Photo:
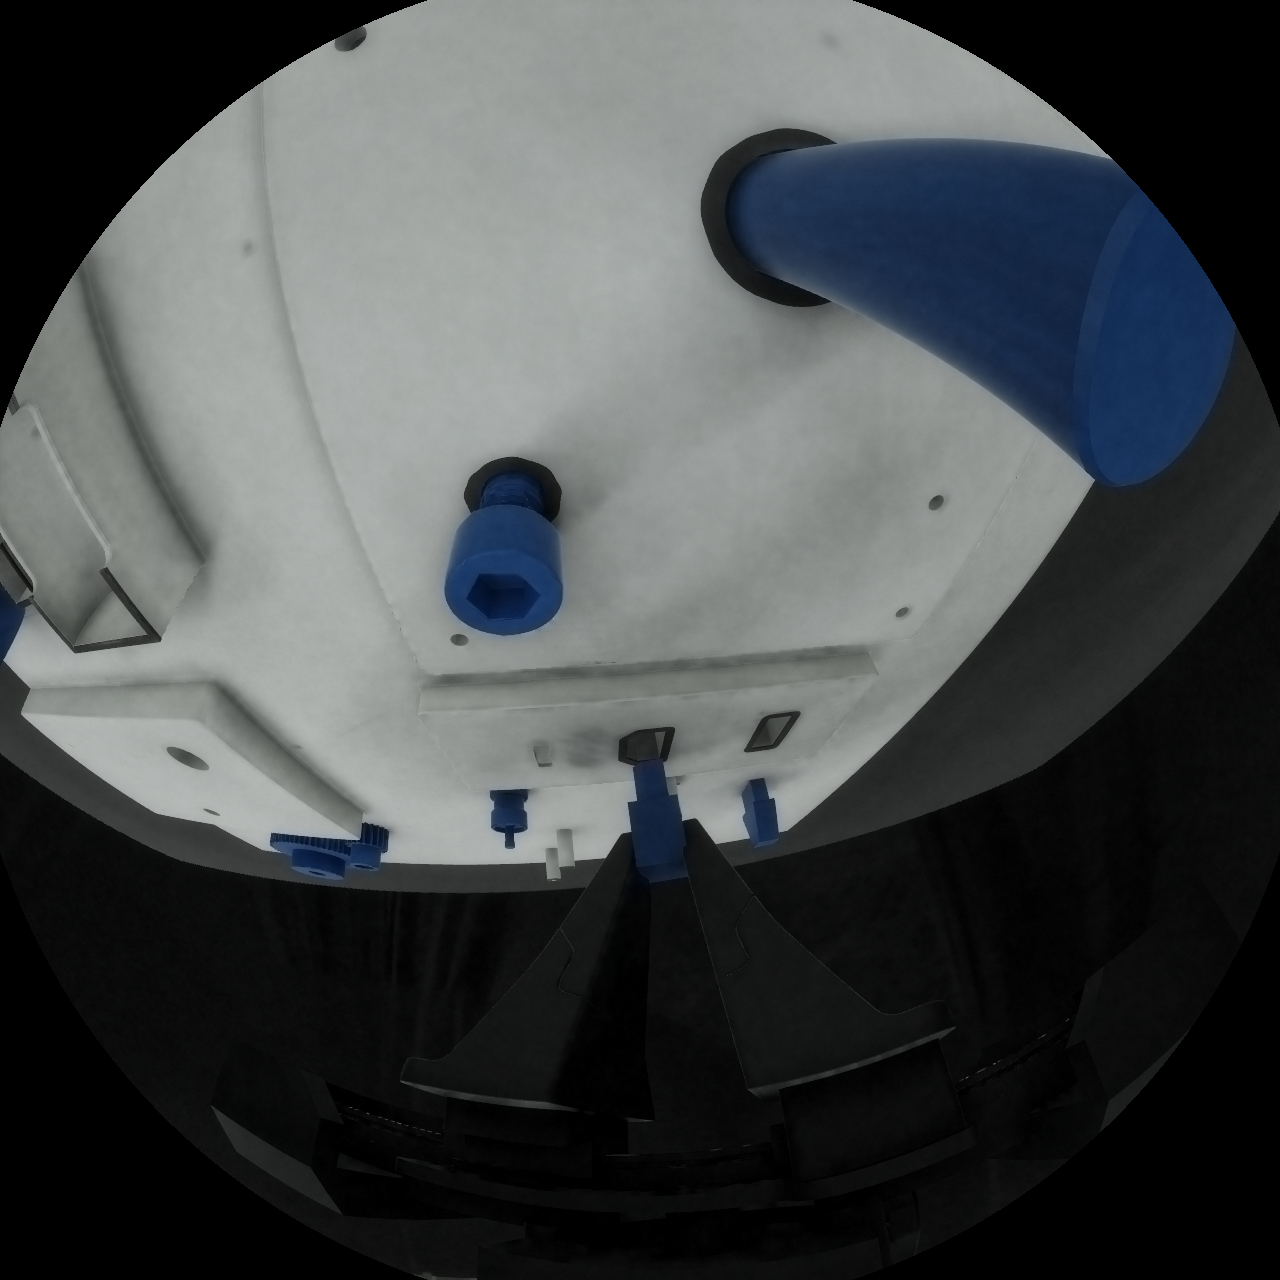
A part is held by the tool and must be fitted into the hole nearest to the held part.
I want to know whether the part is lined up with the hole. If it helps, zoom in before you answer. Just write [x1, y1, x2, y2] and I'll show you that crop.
[580, 700, 810, 930]
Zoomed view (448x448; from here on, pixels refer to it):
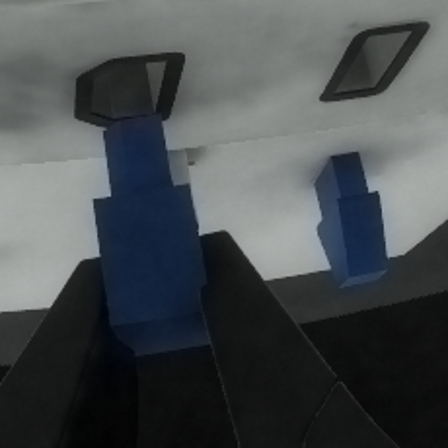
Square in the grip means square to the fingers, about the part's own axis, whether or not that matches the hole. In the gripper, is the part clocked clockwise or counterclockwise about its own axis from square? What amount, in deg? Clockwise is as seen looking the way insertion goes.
Clockwise, 7 deg
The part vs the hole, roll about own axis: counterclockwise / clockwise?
Counterclockwise
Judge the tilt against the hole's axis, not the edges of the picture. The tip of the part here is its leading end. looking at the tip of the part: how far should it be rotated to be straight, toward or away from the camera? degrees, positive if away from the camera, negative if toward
-3°
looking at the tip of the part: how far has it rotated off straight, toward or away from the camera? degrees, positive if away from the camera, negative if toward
+3°
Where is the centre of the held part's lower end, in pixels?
(136, 145)
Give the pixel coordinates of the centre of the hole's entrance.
(126, 94)
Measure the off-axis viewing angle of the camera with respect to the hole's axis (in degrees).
66 deg
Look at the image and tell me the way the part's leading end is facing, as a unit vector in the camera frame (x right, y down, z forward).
[-0.13, -0.75, 0.65]
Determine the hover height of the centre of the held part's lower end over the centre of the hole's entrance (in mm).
7.1 mm
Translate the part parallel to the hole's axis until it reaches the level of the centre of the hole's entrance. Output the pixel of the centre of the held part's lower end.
(129, 99)
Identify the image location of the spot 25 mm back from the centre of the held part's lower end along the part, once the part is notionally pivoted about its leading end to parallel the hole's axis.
(164, 321)
